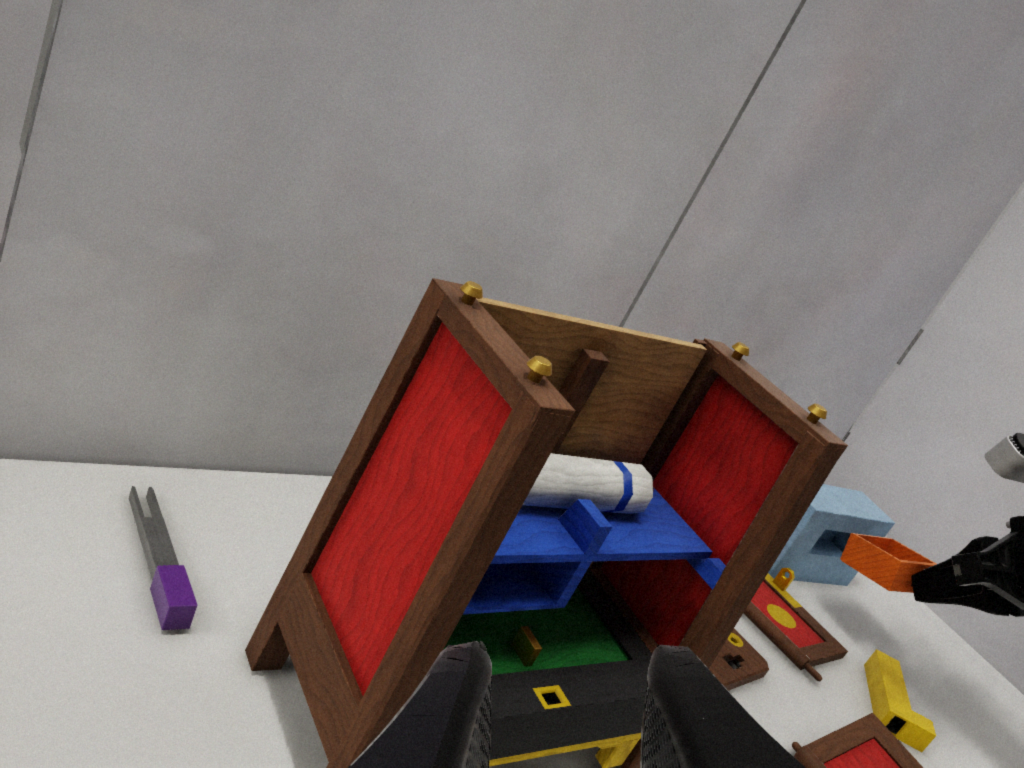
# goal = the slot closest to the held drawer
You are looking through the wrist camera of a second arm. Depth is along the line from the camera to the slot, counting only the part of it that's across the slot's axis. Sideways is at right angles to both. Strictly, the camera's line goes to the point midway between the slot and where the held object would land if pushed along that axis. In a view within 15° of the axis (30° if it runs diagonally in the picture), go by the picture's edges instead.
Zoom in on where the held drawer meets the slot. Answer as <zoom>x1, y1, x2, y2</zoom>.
<zoom>750, 450, 940, 640</zoom>
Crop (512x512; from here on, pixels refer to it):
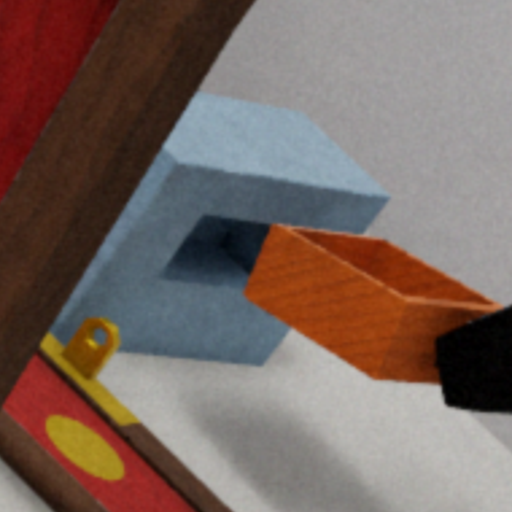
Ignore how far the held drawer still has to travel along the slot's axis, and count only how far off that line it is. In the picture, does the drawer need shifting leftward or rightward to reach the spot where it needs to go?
It needs shifting leftward.
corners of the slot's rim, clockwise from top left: (203, 214), (311, 230), (265, 292), (156, 278)
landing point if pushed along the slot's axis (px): (259, 213)
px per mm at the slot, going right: 3.1
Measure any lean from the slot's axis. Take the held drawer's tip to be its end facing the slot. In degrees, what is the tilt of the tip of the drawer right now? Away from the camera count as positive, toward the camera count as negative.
+6°
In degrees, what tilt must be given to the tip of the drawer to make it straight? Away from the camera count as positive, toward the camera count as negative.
-6°
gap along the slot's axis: 24.6 mm
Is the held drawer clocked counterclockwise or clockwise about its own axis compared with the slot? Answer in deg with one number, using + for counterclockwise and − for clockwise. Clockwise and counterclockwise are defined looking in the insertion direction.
1
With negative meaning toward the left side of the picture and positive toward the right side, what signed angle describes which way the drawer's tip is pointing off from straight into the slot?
-13°
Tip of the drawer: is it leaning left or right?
Left.
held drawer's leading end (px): (310, 264)
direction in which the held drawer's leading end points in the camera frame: [-0.45, -0.31, 0.84]
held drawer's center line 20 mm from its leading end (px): (361, 295)
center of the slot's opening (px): (235, 254)
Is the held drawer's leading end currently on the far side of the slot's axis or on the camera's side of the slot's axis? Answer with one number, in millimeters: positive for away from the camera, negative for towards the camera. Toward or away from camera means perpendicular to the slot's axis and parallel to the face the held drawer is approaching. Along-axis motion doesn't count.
-9.5
